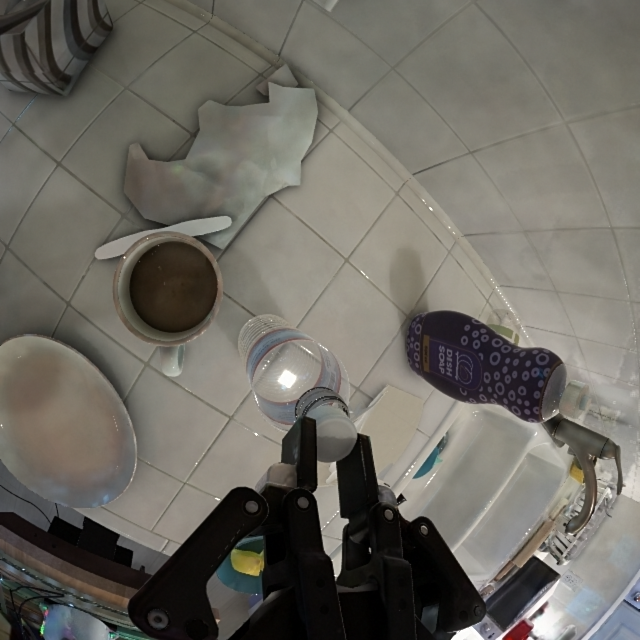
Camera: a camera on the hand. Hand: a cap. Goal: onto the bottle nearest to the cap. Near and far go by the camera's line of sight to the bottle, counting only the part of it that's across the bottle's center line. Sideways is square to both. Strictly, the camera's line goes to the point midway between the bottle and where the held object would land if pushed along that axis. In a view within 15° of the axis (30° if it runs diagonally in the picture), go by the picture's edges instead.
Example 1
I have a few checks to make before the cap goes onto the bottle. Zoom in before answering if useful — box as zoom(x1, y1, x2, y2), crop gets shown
zoom(270, 370, 370, 470)
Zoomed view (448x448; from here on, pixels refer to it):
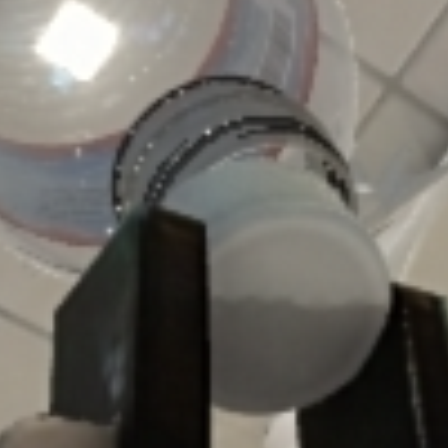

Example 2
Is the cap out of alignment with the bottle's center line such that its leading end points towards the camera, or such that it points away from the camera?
away

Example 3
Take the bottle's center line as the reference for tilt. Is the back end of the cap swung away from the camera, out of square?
No

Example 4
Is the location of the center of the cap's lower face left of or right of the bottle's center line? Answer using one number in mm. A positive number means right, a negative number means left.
-3.7

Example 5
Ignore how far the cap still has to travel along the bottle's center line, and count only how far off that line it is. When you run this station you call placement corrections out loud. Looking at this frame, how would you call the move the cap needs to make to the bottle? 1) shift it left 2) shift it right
2

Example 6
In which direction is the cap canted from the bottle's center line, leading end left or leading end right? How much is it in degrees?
right, 1°
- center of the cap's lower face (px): (245,264)
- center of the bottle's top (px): (264,235)
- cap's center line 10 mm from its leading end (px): (272,305)
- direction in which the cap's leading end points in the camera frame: [-0.27, -0.11, 0.96]
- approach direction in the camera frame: [-0.33, -0.15, 0.93]
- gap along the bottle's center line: 3.0 mm
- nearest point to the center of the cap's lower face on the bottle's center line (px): (273,247)
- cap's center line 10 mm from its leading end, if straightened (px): (277,307)
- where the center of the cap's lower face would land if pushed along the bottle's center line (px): (235,252)
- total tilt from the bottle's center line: 4°
